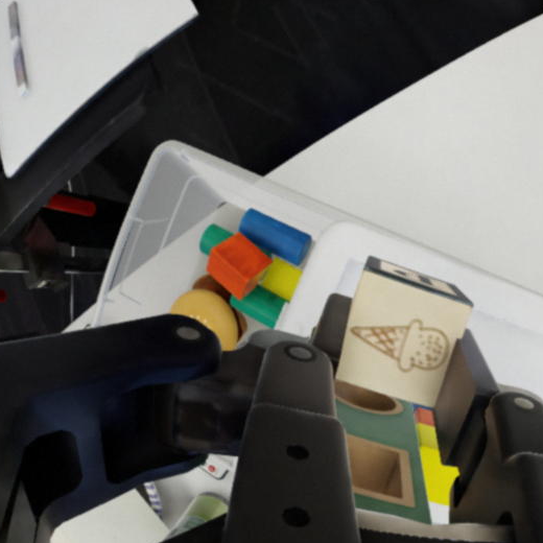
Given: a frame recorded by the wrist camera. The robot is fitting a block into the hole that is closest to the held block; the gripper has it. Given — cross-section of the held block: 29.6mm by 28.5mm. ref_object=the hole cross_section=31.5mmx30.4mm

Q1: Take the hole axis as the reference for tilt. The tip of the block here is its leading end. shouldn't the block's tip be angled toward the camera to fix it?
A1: yes

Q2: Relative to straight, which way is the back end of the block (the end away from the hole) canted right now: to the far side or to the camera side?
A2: Camera side

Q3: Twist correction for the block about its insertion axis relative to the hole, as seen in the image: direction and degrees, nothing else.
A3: clockwise 2.8°

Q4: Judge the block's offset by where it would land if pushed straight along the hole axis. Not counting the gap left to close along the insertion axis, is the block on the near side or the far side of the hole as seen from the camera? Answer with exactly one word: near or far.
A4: far

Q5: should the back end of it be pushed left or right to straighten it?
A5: left

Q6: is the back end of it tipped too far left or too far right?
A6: right

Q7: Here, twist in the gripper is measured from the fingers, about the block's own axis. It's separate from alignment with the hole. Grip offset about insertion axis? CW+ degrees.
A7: +2.1°

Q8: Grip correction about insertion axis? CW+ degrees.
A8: -2.1°

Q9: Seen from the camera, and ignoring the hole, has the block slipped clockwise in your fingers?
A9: Yes
